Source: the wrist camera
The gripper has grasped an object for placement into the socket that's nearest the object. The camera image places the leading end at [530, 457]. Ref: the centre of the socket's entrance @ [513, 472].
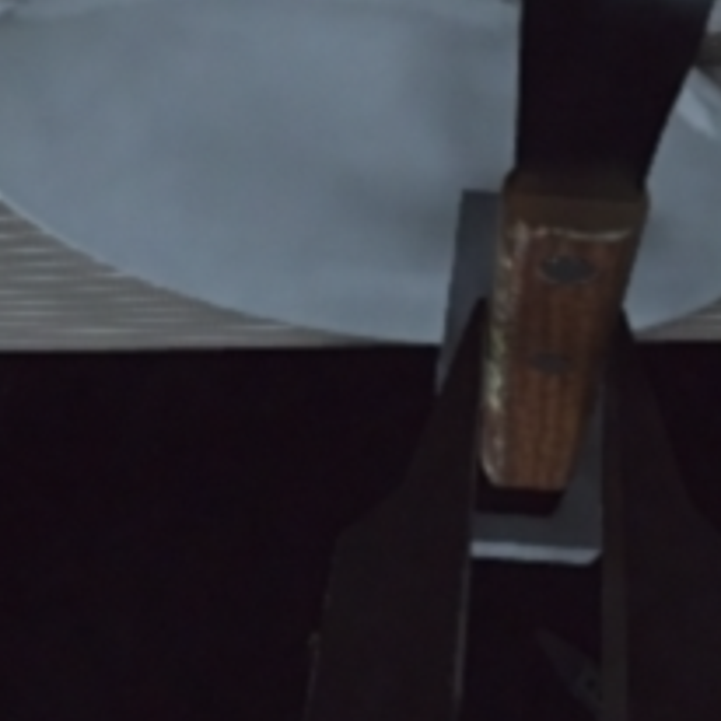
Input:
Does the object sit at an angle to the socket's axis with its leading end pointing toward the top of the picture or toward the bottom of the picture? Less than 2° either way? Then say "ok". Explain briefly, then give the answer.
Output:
Leading end at [530, 457]
50 mm back along its center line: [547, 362]
If it were straight, that would be at [539, 395]
The difference has a component of 34.2 px toward the top of the picture
At about 6.91 px/mm, that's 34.2 / 6.91 = 4.9 mm
Its rear end leans asin(4.9 / 50) = 6° that way, so its leading end points toward the bottom of the picture
So: down
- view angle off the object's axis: 15°
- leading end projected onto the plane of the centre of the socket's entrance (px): [528, 475]
